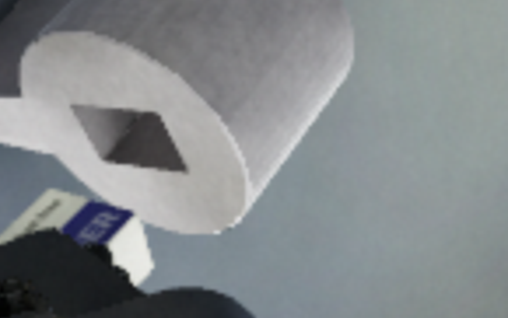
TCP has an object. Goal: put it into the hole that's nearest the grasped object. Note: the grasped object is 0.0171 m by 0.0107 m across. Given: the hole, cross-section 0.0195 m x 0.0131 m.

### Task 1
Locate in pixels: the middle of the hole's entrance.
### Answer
(128, 138)

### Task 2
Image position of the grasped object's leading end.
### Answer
(101, 226)

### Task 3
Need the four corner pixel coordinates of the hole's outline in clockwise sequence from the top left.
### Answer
(68, 103), (157, 112), (190, 173), (101, 161)

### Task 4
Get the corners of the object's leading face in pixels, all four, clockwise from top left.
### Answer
(48, 186), (139, 210), (155, 268), (66, 241)

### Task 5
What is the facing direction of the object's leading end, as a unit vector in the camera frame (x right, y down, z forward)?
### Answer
[0.63, -0.54, 0.55]

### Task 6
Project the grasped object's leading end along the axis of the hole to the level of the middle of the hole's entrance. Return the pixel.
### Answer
(171, 138)

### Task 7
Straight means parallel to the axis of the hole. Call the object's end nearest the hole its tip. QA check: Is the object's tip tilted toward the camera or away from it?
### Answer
The tip is tilted 6° away from the camera.

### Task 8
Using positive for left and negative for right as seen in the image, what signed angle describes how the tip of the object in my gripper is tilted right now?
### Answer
-5°

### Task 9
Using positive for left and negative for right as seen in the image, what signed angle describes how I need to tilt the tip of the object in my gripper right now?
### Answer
5°

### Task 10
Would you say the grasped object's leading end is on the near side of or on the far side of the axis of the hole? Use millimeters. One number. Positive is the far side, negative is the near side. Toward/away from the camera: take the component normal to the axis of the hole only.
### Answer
-8.2

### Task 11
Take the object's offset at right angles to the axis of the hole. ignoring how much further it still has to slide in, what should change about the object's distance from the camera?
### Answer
make it farther

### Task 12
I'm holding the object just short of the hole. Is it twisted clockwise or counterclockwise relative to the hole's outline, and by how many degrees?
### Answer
Clockwise, 8 degrees.

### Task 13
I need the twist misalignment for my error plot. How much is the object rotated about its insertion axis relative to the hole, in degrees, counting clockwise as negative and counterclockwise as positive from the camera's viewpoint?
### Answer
-8°
